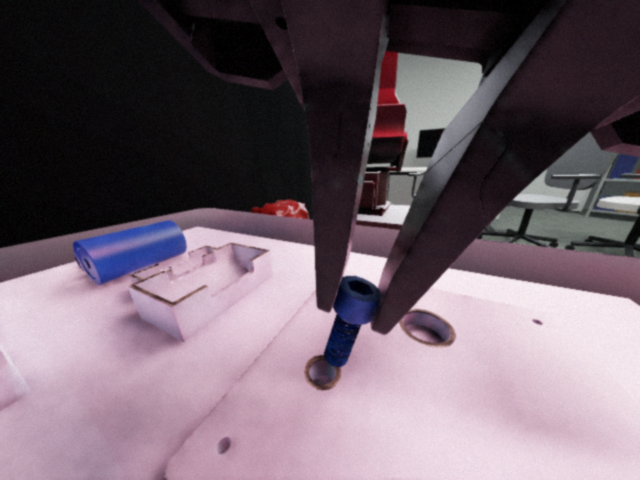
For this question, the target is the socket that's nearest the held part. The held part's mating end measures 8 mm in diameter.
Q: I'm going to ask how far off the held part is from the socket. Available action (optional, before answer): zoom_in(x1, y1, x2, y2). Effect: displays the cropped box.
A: zoom_in(260, 300, 390, 430)
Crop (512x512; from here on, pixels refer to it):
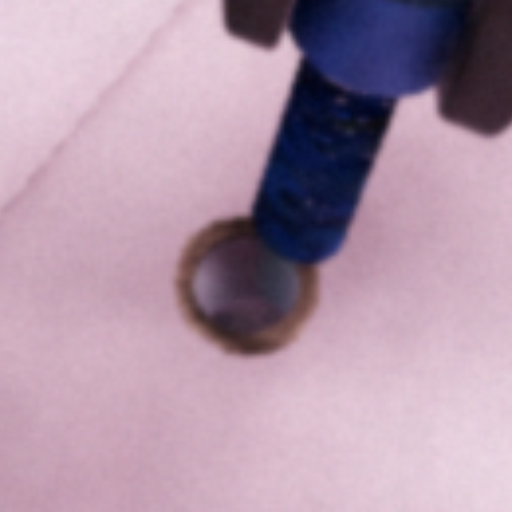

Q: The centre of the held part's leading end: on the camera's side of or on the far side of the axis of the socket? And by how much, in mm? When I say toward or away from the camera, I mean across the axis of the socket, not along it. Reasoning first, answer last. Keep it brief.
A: Leading end at (296, 223), socket at (246, 279)
Gap along the axis ≈ 7.4 mm
Pushed straight in, it lands at (296, 285)
Its miss has a component of 4.9 px towards the camera
Scale that way ≈ 10.95 px/mm
Offset = 4.9 / 10.95 = 0.4 mm
Answer: Camera's side, 0.4 mm

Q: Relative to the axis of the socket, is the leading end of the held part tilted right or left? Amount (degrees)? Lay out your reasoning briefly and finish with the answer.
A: Leading end at (296, 223)
20 mm back along its center line: (363, 36)
If it were straight, that would be at (297, 30)
The difference has a component of 66.8 px right
At about 13.3 px/mm, that's 66.8 / 13.3 = 5.0 mm
Its upper end leans asin(5.0 / 20) = 14° that way, so its leading end points left
Answer: Left, 14 degrees

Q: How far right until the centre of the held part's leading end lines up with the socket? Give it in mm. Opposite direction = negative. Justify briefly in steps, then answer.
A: Leading end at (296, 223), socket at (246, 279)
Gap along the axis ≈ 7.4 mm
Pushed straight in, it lands at (296, 285)
Its miss has a component of 50.2 px right
Scale that way ≈ 11.37 px/mm
Offset = 50.2 / 11.37 = 4.4 mm
Answer: -4.4
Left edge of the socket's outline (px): (193, 279)
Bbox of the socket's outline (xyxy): [194, 232, 299, 333]
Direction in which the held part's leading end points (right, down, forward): [-0.23, 0.91, 0.35]
